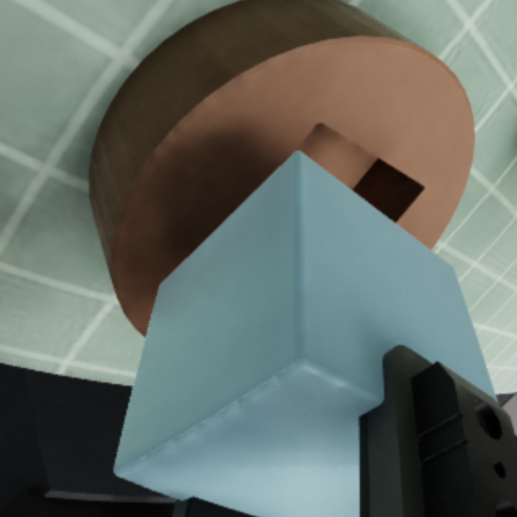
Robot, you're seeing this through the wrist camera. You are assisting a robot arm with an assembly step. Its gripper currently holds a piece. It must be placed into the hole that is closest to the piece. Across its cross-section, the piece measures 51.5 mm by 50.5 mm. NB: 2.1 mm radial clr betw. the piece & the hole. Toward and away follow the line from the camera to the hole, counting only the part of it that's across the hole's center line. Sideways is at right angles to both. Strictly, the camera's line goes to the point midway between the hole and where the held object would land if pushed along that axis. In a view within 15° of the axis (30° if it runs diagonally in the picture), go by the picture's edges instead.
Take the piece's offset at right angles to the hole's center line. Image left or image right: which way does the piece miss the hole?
Image left

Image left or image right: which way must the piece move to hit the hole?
Image right

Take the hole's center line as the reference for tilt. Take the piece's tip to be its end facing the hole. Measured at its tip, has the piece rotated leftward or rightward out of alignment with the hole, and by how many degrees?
Rightward, 21°

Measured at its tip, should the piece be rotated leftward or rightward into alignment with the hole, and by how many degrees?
Leftward, 21°

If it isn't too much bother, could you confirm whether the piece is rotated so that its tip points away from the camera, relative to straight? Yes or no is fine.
Yes

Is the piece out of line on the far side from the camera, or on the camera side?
On the camera side, 17.9 mm.

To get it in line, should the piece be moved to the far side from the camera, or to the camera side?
To the far side from the camera, 17.9 mm.

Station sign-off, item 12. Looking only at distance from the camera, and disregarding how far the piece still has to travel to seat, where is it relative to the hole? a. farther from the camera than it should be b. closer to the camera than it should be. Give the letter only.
b
